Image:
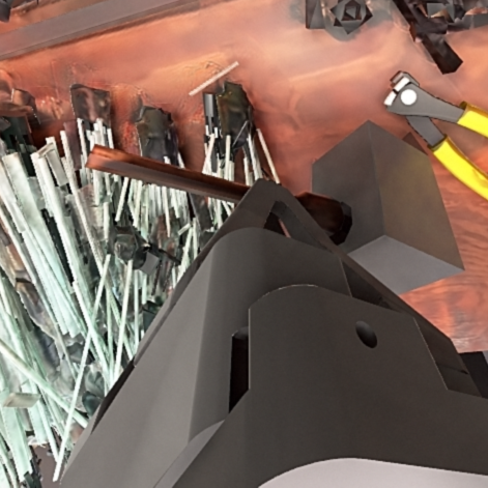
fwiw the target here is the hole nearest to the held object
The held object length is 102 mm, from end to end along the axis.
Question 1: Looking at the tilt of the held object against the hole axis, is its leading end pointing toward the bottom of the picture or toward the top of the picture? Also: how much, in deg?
up, 7 deg

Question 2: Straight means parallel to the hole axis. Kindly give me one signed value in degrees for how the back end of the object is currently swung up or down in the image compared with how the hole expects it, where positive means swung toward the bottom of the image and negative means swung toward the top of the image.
+7°

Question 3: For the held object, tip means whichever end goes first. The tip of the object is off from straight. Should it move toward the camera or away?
toward

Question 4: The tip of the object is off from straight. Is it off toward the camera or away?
away

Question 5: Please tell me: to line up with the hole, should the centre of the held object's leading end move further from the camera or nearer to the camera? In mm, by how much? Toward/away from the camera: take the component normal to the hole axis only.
nearer, 1 mm
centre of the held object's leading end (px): (336, 218)
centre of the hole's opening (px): (337, 223)
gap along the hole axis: 1 mm
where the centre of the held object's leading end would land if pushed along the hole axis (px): (338, 219)
